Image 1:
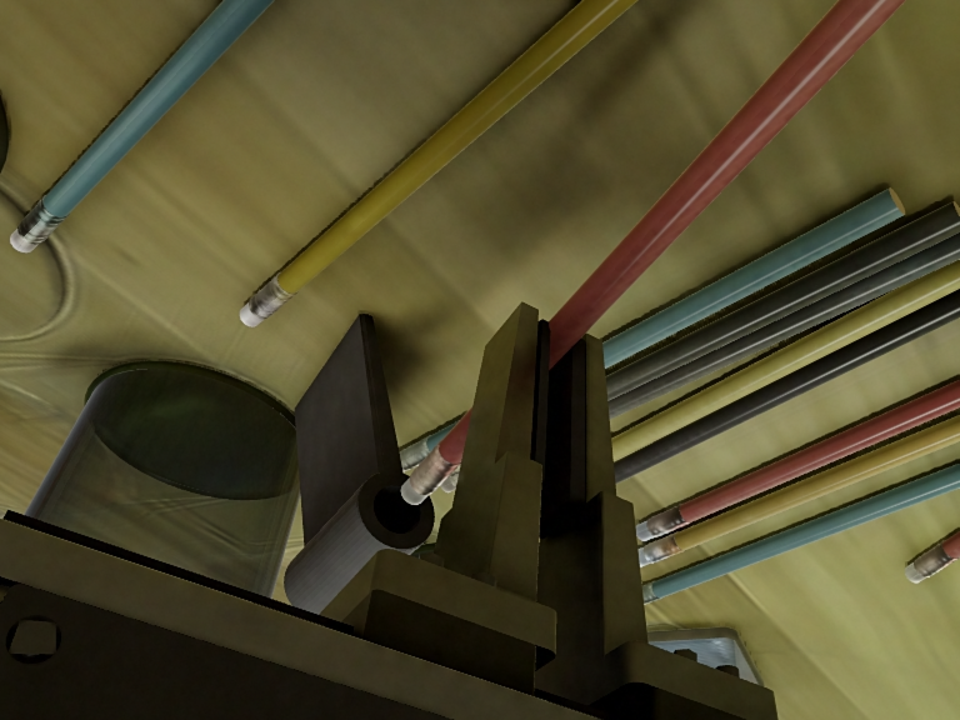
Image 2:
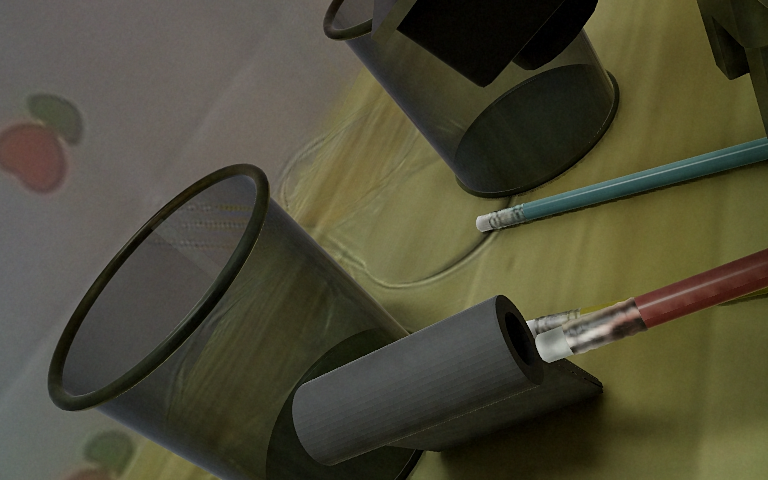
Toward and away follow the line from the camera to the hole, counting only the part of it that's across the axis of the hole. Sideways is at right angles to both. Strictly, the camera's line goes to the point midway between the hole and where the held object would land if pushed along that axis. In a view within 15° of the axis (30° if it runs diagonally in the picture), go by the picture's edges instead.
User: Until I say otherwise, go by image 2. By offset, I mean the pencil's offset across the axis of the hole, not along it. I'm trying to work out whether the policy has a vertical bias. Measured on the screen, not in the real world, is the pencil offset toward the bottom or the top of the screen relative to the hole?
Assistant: Bottom
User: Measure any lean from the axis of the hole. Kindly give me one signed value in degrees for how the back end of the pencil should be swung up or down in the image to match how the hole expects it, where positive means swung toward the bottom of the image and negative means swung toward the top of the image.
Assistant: -2°
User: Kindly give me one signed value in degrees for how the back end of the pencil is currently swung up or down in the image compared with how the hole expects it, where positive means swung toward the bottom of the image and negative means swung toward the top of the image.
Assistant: +2°
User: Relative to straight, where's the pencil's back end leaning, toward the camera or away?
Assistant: It's leaning away from the camera.
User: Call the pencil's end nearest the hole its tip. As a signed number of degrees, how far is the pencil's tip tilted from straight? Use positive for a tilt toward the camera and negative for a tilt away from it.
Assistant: +3°
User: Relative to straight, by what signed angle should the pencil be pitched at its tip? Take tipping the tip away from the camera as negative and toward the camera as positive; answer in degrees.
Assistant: -3°
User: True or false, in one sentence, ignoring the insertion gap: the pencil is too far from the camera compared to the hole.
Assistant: True, it is too far from the camera.
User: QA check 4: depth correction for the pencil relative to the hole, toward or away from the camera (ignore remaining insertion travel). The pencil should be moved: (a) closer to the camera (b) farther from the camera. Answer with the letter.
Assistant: a
